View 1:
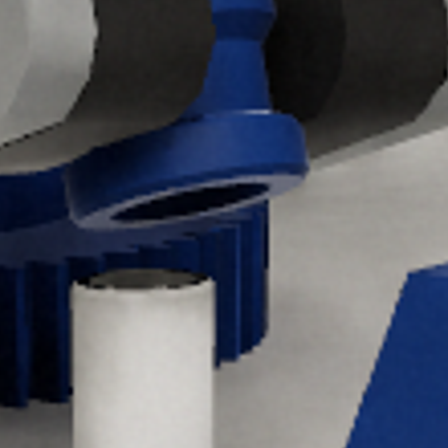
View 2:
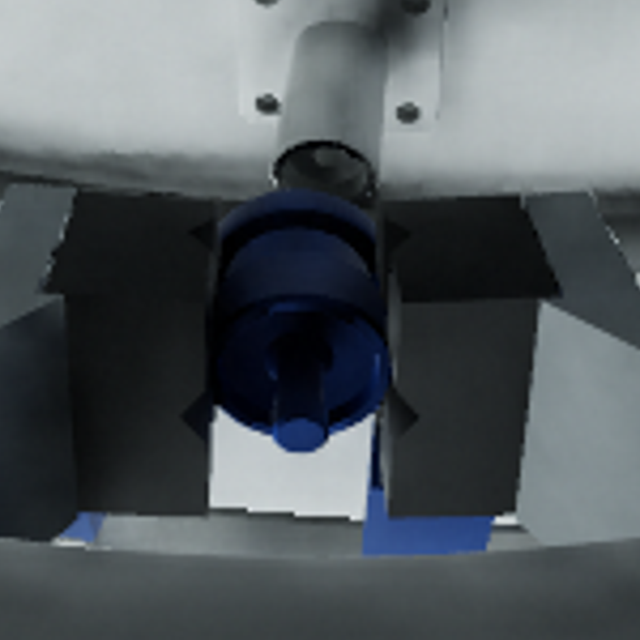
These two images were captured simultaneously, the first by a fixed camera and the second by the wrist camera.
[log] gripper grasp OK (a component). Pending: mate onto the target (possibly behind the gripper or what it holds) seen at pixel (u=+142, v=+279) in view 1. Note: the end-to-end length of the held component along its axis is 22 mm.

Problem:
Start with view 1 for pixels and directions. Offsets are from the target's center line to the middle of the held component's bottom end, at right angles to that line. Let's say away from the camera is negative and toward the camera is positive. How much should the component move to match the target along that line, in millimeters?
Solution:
-4 mm
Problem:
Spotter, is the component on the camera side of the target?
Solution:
Yes
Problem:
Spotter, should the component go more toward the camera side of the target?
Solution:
No
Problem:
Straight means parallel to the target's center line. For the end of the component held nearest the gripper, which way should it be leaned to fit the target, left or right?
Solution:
right
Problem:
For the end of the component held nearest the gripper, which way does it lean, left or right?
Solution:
left
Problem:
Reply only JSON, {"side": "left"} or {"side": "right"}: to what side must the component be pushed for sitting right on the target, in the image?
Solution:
{"side": "left"}
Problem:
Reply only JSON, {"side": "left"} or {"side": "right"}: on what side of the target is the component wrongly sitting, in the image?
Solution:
{"side": "right"}
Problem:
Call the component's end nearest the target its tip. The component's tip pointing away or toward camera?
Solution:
toward
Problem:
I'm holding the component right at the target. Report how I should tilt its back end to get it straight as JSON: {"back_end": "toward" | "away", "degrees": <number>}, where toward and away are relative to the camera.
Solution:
{"back_end": "toward", "degrees": 17}
